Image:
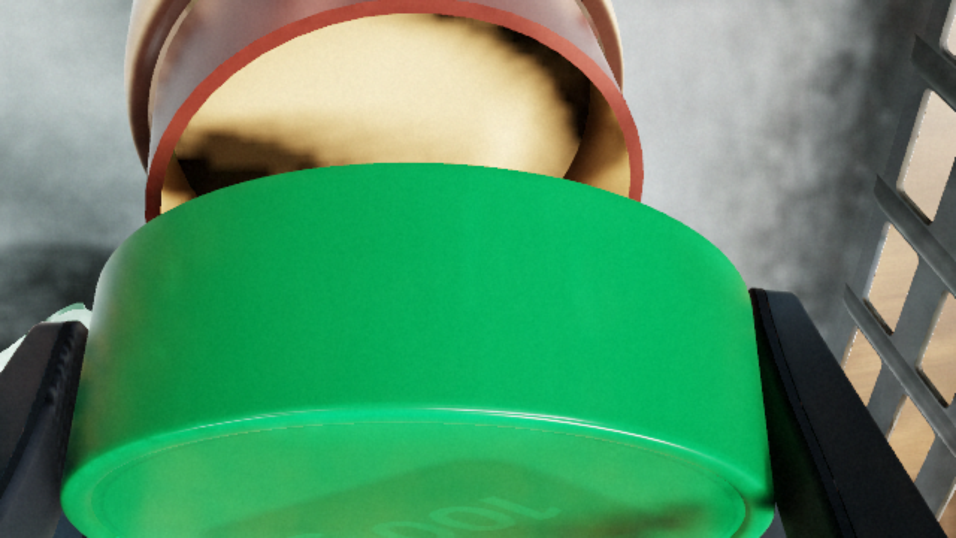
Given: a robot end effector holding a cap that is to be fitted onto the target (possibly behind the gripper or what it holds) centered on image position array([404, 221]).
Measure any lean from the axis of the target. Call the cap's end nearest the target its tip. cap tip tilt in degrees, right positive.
10.9

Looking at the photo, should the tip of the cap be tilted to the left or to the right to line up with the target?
To the left.

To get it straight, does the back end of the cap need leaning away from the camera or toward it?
Toward the camera

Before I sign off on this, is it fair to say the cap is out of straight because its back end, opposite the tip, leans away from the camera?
Yes

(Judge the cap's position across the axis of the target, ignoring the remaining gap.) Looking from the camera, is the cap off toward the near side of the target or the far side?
Far side

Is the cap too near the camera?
No
